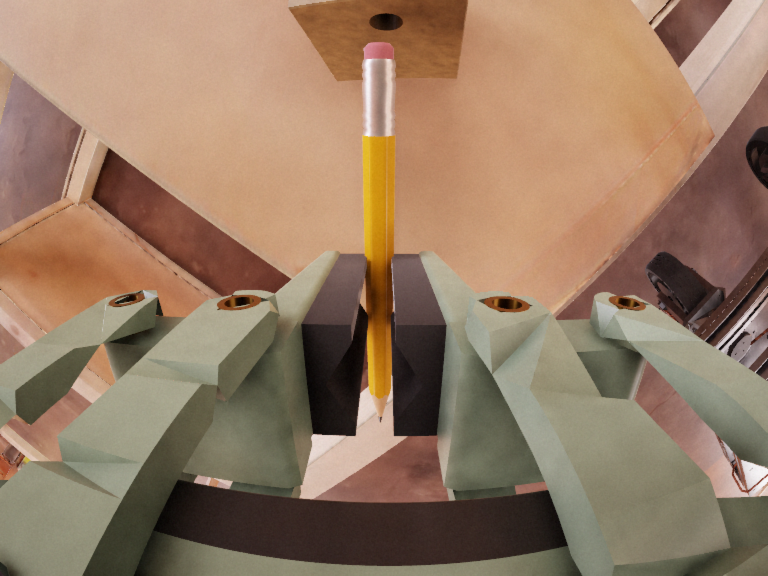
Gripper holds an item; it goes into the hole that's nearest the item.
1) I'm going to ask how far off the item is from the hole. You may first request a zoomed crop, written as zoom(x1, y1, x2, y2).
zoom(300, 0, 500, 200)
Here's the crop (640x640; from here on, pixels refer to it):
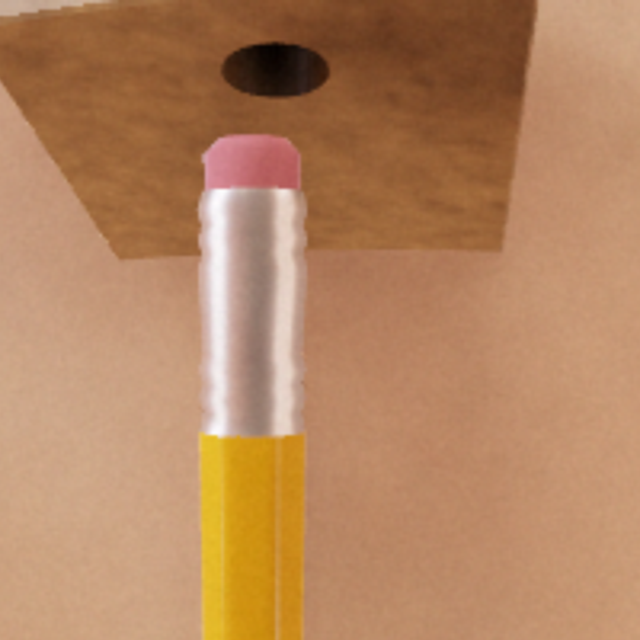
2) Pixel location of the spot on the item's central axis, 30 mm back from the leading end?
[252, 533]
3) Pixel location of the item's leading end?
[252, 139]
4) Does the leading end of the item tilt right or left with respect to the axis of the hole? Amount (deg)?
Left, 1°
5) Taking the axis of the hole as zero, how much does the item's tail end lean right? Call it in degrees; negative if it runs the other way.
1
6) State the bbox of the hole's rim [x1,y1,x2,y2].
[221, 42, 329, 97]
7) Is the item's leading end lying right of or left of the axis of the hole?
Left
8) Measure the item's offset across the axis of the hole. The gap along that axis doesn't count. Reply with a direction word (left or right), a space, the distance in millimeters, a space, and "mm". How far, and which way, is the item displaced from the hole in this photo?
left 1.6 mm
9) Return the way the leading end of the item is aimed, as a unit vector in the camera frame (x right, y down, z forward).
[0.00, -0.86, -0.52]
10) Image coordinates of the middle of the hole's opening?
[275, 71]
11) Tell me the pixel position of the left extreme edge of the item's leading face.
[204, 139]
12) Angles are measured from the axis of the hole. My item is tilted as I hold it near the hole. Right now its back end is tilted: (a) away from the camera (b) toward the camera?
a
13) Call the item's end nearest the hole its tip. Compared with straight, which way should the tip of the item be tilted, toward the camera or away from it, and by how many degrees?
Away from the camera, 23°
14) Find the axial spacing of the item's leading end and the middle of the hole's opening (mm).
9.8 mm
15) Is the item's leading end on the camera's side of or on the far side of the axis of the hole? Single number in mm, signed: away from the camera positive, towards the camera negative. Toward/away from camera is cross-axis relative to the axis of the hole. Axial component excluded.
-5.4
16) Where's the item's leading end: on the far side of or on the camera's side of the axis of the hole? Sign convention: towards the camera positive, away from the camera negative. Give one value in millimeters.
5.4
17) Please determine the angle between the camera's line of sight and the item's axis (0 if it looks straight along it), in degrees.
83°
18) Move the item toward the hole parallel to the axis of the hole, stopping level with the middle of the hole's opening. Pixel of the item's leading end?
[255, 33]
